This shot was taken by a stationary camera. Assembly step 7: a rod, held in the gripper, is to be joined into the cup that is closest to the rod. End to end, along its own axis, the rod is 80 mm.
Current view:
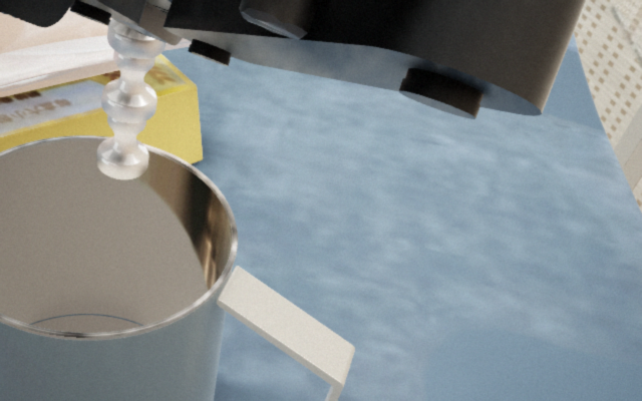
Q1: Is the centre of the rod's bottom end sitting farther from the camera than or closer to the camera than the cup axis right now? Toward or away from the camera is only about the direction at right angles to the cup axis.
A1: farther
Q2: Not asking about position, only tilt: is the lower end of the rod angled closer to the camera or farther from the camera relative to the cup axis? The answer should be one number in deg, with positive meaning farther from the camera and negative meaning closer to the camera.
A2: 0
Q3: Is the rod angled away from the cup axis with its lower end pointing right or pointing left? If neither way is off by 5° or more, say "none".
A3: none
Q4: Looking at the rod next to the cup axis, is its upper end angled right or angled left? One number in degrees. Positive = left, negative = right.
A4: -1
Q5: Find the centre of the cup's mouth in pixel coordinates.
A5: [95, 222]
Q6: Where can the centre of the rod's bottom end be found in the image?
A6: [122, 165]
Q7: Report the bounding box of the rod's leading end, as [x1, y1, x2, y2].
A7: [96, 149, 147, 181]
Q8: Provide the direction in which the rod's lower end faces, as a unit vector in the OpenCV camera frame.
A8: [-0.26, 0.74, 0.63]
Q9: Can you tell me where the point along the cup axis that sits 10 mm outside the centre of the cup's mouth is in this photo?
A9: [97, 189]
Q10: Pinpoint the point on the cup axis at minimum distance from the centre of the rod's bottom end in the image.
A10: [97, 192]
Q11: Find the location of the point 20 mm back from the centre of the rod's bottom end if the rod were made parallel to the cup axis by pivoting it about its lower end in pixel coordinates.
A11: [127, 93]
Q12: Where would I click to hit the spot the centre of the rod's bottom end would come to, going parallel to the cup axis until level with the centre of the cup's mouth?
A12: [119, 195]
